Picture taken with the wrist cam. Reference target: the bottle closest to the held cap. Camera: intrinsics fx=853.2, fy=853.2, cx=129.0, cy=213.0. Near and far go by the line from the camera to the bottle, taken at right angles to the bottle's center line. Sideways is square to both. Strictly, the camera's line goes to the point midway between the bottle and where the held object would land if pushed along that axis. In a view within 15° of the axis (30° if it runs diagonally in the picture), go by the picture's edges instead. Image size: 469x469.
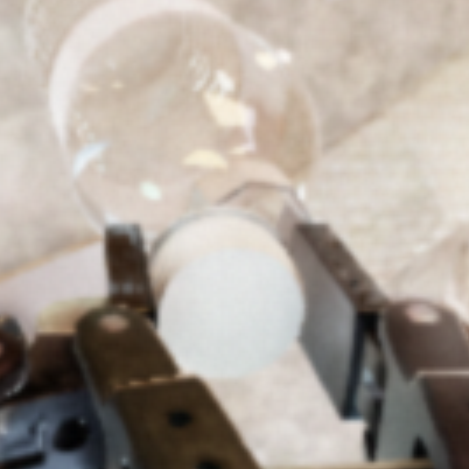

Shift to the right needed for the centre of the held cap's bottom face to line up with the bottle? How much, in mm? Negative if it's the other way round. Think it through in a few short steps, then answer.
Leading end at (216, 277), bottle at (255, 234)
Gap along the axis ≈ 5.1 mm
Pushed straight on, it lands at (209, 265)
Its miss has a component of 55.6 px to the left
Scale that way ≈ 4.92 px/mm
Offset = 55.6 / 4.92 = 11.3 mm
So: 11.3

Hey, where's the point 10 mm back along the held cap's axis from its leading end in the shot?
(225, 300)

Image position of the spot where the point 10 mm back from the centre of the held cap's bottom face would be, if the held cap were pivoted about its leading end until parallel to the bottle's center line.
(231, 303)

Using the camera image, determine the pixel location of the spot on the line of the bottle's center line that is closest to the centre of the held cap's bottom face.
(263, 245)
